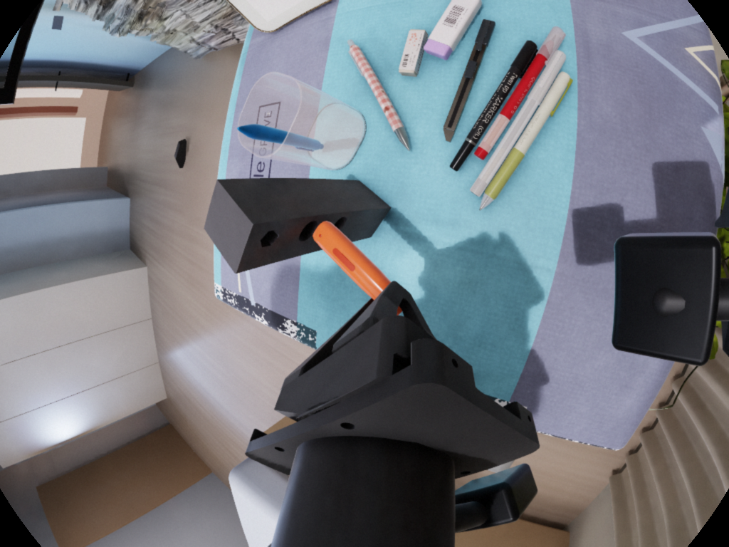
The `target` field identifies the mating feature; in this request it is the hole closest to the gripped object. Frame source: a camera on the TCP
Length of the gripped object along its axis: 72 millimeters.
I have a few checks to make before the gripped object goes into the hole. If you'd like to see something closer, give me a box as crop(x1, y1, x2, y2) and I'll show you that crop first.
crop(290, 180, 400, 290)
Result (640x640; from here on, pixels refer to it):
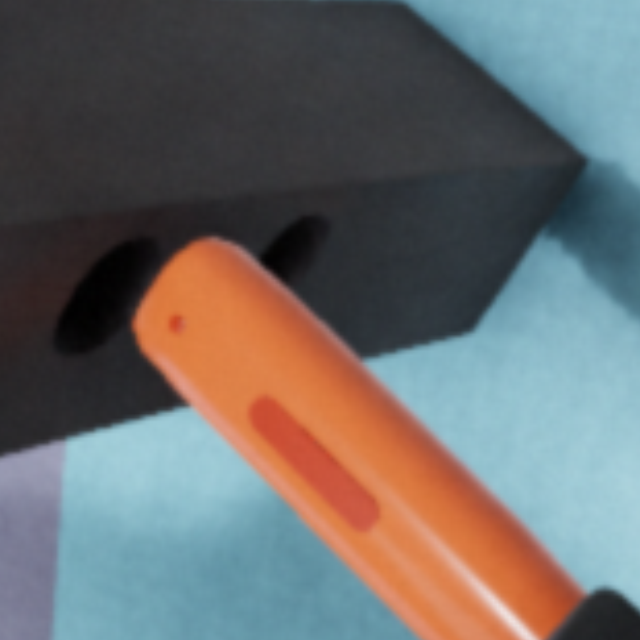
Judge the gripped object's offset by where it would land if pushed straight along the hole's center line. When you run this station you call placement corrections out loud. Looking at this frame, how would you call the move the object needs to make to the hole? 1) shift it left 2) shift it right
1
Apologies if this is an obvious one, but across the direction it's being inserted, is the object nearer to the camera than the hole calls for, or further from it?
nearer
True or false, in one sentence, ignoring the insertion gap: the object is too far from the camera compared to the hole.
False, it is not too far from the camera.
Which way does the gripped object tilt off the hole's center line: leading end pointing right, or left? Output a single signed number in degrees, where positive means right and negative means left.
0
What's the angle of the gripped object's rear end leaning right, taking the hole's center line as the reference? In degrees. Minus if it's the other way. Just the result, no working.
0
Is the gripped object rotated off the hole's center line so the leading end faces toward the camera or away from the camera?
Toward
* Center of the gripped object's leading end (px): (173, 280)
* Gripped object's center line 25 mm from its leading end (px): (330, 438)
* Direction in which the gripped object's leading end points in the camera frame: [-0.70, -0.69, 0.18]
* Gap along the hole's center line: 6.0 mm
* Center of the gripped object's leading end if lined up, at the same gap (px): (141, 332)
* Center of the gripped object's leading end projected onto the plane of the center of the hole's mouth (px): (139, 246)
